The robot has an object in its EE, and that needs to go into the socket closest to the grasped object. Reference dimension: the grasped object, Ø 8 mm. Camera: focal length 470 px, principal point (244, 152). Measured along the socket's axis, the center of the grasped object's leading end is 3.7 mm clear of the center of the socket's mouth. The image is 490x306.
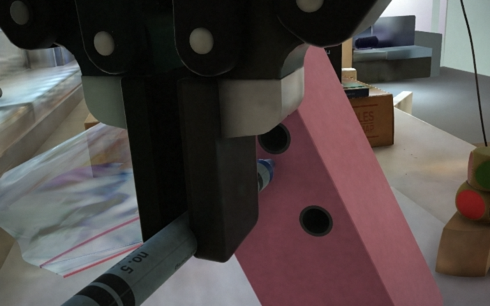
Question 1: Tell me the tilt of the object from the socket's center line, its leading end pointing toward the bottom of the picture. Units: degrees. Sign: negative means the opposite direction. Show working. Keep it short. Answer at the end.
Leading end at (271, 163)
50 mm back along its center line: (196, 226)
If it were straight, that would be at (195, 238)
The difference has a component of 12.0 px toward the top of the picture
At about 4.03 px/mm, that's 12.0 / 4.03 = 3.0 mm
Its rear end leans asin(3.0 / 50) = 3° that way, so its leading end points toward the bottom of the picture
Answer: 3
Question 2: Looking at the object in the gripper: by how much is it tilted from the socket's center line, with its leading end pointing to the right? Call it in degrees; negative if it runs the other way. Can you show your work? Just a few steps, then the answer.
Leading end at (271, 163)
50 mm back along its center line: (196, 226)
If it were straight, that would be at (195, 238)
The difference has a component of 1.8 px to the right
At about 4.13 px/mm, that's 1.8 / 4.13 = 0.4 mm
Its rear end leans asin(0.4 / 50) = 0° that way
Answer: 0
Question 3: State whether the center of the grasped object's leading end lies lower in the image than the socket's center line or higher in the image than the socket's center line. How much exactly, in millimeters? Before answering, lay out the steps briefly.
Leading end at (271, 163), socket at (273, 137)
Gap along the axis ≈ 3.7 mm
Pushed straight in, it lands at (275, 159)
Its miss has a component of 21.5 px toward the bottom of the picture
Scale that way ≈ 2.98 px/mm
Offset = 21.5 / 2.98 = 7.2 mm
Answer: lower, 7.2 mm
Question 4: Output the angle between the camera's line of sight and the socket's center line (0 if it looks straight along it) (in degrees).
26°
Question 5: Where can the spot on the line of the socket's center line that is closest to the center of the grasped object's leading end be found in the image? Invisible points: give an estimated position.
(269, 141)
